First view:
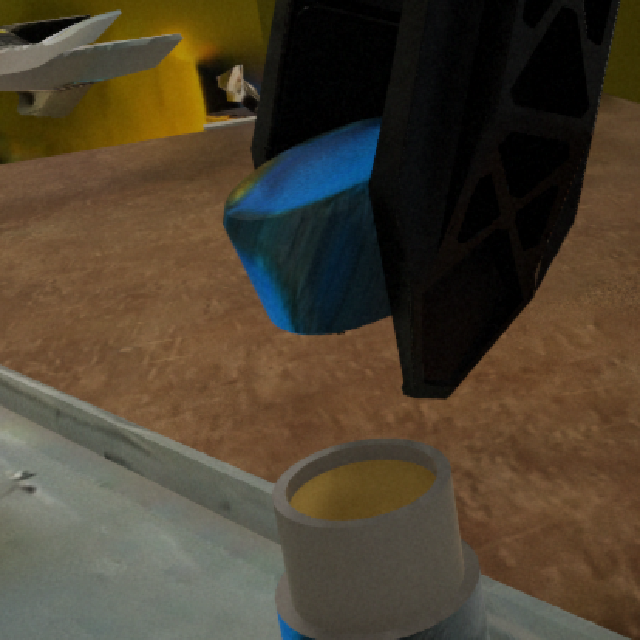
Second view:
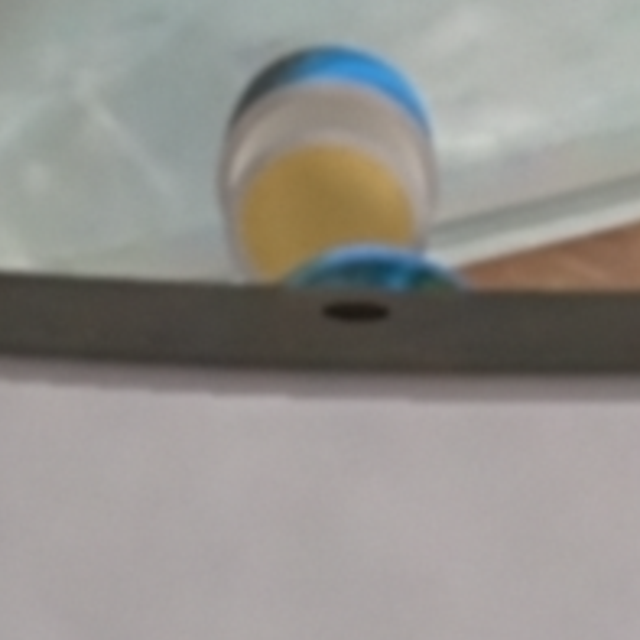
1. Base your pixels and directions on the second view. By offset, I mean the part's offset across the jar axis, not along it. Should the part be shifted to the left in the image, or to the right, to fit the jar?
It should be shifted to the left.

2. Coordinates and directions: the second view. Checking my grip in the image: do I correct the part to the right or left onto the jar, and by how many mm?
Left, 5.2 mm

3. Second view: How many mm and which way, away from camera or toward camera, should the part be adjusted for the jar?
9.3 mm toward the camera.

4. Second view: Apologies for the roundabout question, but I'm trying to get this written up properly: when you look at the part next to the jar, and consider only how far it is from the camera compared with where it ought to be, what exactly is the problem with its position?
It's too far from the camera

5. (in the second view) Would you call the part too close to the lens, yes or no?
No

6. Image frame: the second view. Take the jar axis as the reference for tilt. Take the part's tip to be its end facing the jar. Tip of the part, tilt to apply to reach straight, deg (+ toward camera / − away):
16°

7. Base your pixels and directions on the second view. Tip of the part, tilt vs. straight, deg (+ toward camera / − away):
-16°

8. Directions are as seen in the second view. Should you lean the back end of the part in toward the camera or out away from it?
away
